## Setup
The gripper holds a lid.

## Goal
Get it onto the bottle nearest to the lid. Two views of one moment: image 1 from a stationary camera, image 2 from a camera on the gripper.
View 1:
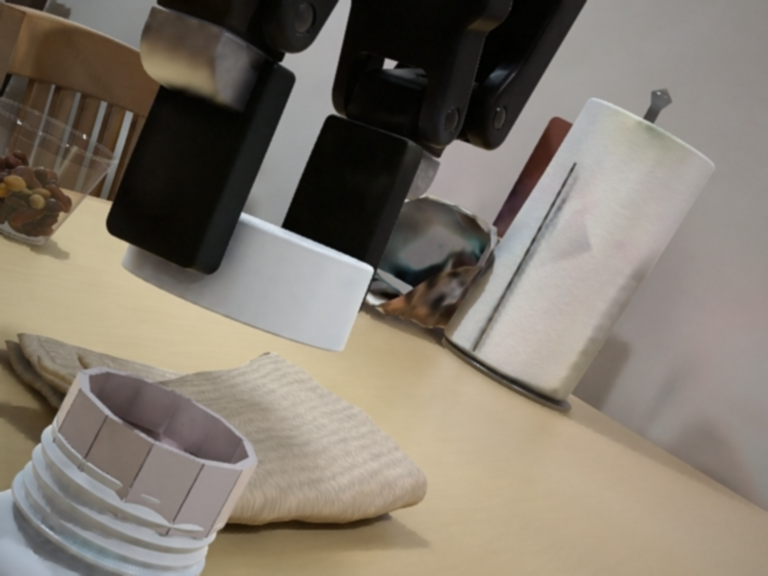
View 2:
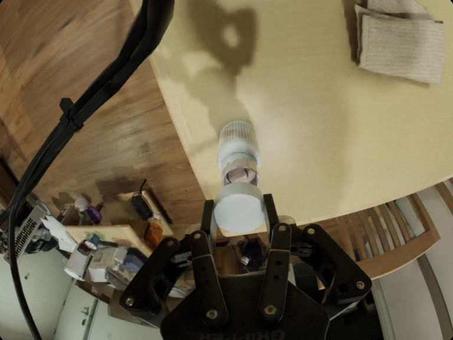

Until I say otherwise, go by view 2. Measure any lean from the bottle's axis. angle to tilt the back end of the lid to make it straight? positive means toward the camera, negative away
-8°
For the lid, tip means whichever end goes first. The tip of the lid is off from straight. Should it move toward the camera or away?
toward
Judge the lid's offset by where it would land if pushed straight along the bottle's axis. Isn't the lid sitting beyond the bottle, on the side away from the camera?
Yes
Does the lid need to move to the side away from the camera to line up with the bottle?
No
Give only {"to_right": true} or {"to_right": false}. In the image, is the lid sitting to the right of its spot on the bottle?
{"to_right": false}
